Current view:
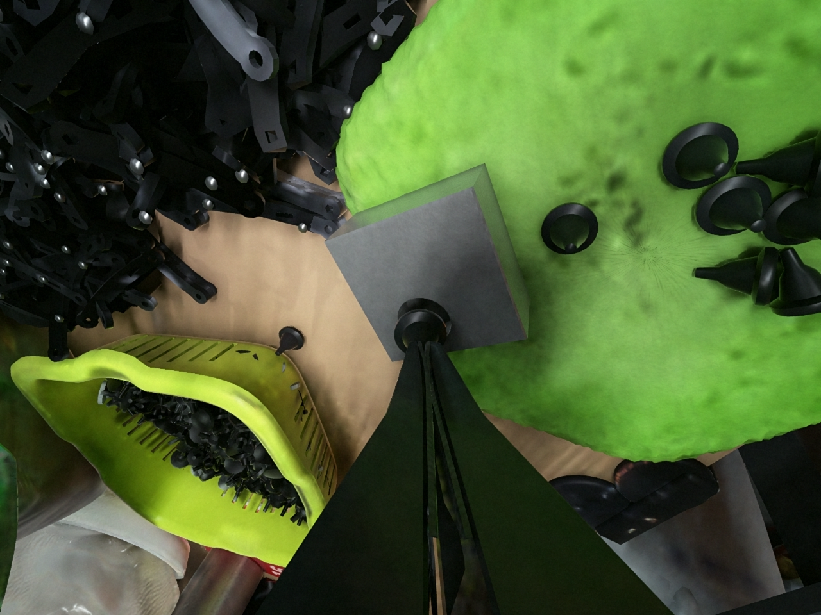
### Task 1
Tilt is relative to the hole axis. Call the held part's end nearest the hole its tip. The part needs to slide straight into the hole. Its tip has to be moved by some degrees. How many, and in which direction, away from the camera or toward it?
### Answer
13 degrees, toward the camera.

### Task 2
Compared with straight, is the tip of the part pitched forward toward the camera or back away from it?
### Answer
The tip is pitched back away from the camera.

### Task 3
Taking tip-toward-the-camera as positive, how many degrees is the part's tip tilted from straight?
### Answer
-13 degrees

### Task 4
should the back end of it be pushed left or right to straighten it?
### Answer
left
